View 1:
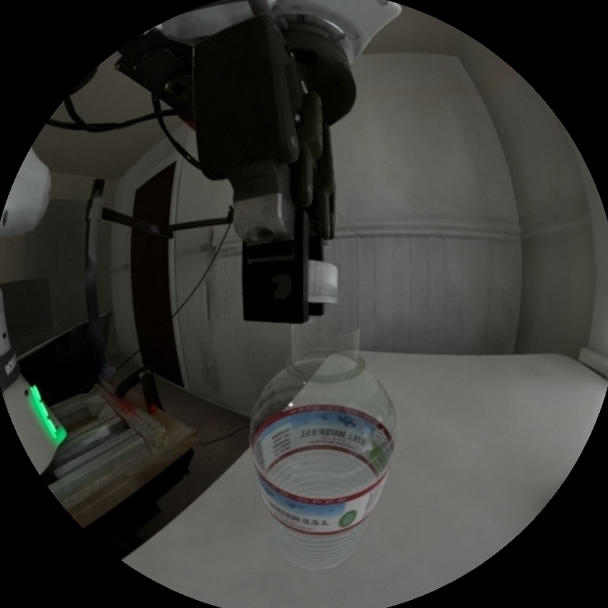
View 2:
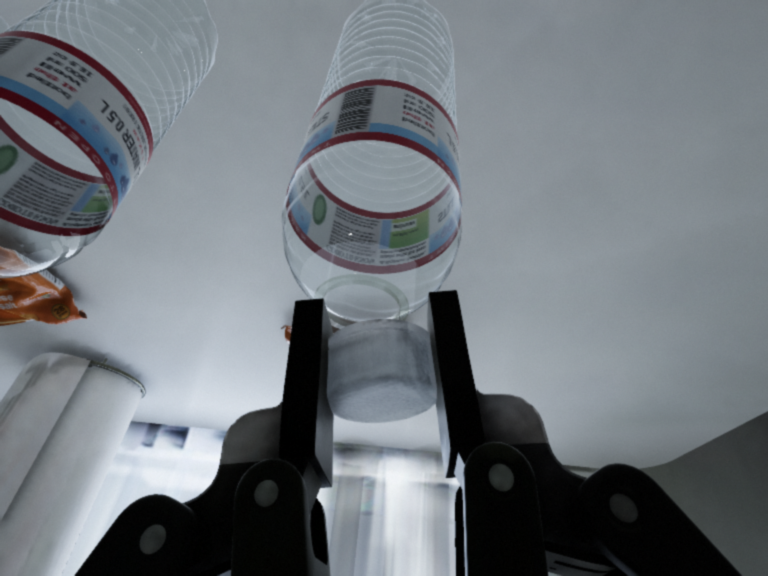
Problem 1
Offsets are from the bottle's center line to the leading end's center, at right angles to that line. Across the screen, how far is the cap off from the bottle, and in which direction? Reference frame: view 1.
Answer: 8.9 mm to the left
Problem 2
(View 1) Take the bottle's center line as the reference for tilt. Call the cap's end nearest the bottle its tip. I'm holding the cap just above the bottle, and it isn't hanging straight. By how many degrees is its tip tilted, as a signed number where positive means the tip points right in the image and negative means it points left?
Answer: -2°
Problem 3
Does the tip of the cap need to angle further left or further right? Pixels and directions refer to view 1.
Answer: Further right
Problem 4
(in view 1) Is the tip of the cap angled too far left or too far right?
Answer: Too far left
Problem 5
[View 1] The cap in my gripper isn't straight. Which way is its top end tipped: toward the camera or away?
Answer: Away from the camera.
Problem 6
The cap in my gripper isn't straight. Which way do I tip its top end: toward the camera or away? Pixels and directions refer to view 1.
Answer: Toward the camera.
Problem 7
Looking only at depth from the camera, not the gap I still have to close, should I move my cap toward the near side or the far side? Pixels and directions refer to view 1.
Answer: Toward the near side.
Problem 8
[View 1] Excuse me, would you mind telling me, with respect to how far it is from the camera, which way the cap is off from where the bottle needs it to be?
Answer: Too far from the camera
